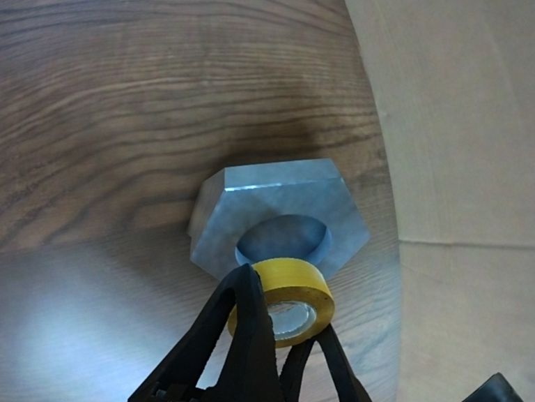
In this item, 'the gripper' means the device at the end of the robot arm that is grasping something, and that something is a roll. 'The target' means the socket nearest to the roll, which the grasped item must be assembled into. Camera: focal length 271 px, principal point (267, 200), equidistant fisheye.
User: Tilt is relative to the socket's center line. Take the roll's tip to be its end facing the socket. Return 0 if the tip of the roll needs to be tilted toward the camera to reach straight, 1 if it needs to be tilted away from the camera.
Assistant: 0
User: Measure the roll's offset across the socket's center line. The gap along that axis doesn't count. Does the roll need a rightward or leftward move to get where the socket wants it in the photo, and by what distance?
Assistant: Rightward, 9.7 mm
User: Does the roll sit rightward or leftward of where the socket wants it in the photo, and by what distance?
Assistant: Leftward, 9.7 mm
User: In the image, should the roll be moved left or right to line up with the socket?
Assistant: Right
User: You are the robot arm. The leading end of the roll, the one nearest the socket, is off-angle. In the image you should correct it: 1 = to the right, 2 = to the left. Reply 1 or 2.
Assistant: 1
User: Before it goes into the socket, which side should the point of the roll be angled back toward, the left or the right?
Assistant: It should be angled back toward the right.
